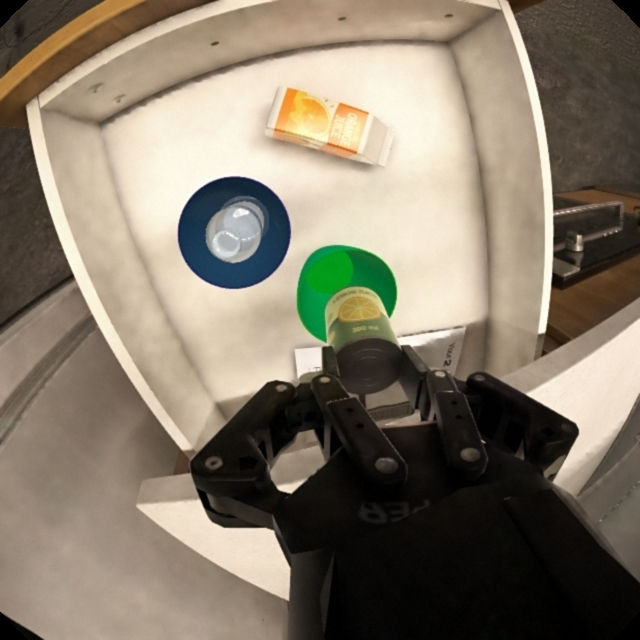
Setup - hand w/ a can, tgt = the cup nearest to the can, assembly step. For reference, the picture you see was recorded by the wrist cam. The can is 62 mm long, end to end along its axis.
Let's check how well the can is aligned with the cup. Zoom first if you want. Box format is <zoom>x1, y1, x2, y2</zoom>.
<zoom>270, 190, 450, 370</zoom>
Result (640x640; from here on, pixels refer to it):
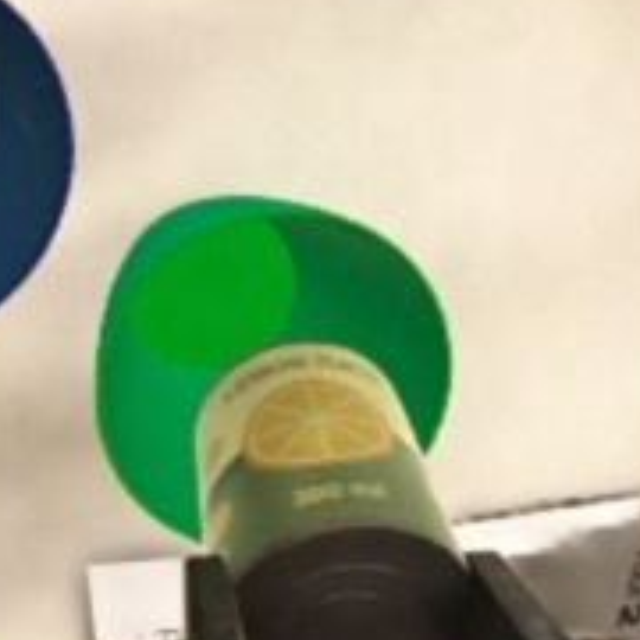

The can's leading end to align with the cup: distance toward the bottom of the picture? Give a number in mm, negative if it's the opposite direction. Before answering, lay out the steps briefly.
Leading end at (298, 431), cup at (281, 391)
Gap along the axis ≈ 8.9 mm
Pushed straight in, it lands at (288, 414)
Its miss has a component of 23.0 px toward the bottom of the picture
Scale that way ≈ 4.41 px/mm
Offset = 23.0 / 4.41 = 5.2 mm
Final answer: -5.2

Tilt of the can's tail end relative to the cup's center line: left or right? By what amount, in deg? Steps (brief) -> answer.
Leading end at (298, 431)
50 mm back along its center line: (336, 587)
If it were straight, that would be at (376, 553)
The difference has a component of 35.2 px left
At about 5.79 px/mm, that's 35.2 / 5.79 = 6.1 mm
Its tail end leans asin(6.1 / 50) = 7° that way, so its leading end points right
Final answer: Left, 7°

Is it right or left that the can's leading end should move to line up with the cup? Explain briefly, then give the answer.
Leading end at (298, 431), cup at (281, 391)
Gap along the axis ≈ 8.9 mm
Pushed straight in, it lands at (288, 414)
Its miss has a component of 7.9 px right
Scale that way ≈ 4.61 px/mm
Offset = 7.9 / 4.61 = 1.7 mm
Final answer: Left

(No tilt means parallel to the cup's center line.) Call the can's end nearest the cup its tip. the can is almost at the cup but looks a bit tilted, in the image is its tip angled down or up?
its tip is angled up.

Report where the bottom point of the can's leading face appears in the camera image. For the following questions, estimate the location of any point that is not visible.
(292, 515)

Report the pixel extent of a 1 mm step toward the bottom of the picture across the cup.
4.4

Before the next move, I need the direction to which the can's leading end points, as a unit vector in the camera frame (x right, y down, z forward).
[-0.03, -0.54, 0.84]

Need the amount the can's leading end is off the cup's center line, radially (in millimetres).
5.5 mm
